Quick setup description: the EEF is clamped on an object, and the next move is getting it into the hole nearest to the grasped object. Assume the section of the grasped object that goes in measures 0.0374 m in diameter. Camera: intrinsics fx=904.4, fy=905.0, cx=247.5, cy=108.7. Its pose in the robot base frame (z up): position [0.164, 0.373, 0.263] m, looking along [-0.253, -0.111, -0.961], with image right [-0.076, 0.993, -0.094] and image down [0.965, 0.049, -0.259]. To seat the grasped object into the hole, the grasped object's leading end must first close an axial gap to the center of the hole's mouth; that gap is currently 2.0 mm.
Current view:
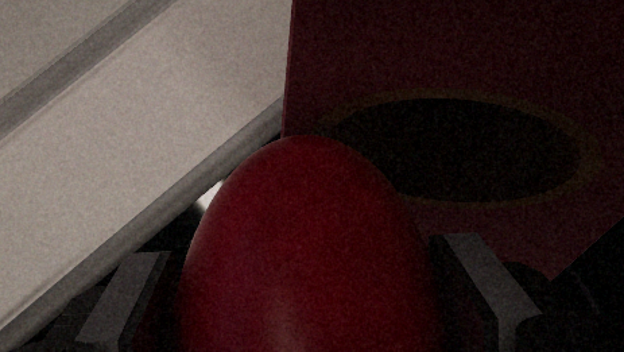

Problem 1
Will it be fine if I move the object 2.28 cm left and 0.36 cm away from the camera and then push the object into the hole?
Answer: Not yet. That move goes the wrong way. Swing the object's back end 9° left, pivoting on its leading end. Shift the object 2.28 cm right and 0.36 cm away from the camera. Then guide it straight in.
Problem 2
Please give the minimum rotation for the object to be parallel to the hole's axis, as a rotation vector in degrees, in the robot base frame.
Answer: [2, 0, -8]
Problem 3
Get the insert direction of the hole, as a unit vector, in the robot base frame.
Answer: [-0.98, 0.07, -0.20]
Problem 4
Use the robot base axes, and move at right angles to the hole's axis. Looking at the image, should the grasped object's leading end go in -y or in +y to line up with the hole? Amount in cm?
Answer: +y, 2.27 cm
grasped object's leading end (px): (305, 141)
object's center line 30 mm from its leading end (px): (308, 333)
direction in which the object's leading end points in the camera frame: [0.02, -0.89, 0.46]
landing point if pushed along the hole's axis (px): (306, 130)
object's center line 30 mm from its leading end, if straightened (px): (276, 331)
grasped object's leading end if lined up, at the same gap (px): (449, 167)
